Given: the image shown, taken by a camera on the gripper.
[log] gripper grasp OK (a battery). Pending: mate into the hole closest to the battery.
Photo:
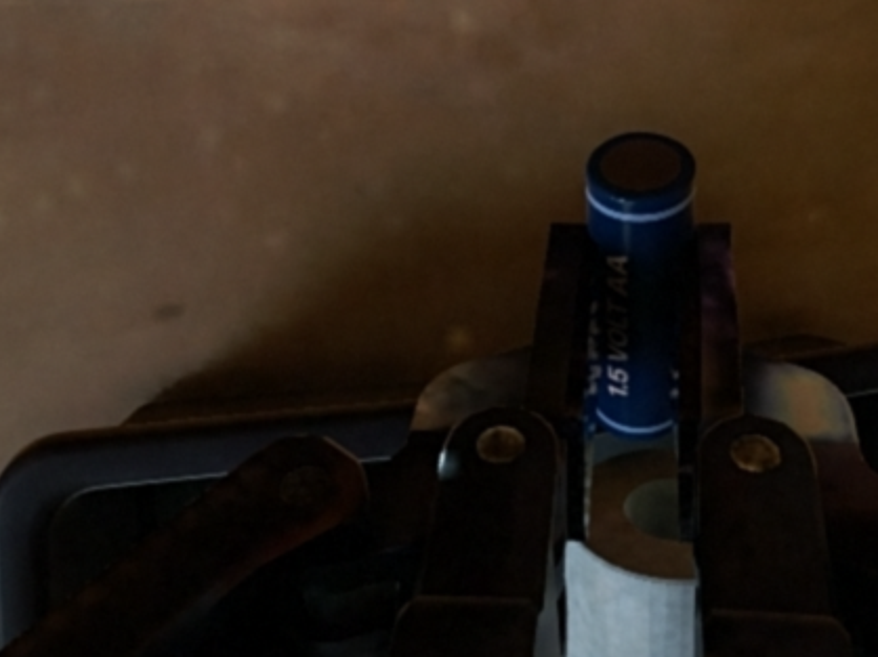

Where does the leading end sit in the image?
[638, 408]
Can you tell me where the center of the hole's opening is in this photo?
[673, 508]
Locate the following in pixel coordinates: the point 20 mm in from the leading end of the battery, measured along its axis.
[637, 315]
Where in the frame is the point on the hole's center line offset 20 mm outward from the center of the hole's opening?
[676, 393]
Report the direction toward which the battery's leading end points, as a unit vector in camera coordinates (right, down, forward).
[0.05, 0.81, 0.58]
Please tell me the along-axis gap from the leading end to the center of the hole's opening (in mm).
17
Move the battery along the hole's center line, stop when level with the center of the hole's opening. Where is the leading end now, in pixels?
[636, 506]
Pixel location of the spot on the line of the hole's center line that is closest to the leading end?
[675, 410]
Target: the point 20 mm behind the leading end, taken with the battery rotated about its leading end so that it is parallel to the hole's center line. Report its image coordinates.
[640, 288]
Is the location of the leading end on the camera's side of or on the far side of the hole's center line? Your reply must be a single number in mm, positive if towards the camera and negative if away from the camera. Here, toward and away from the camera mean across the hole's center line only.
0
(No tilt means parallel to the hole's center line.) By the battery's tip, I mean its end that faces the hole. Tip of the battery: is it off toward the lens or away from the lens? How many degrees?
Away from the lens, 20°
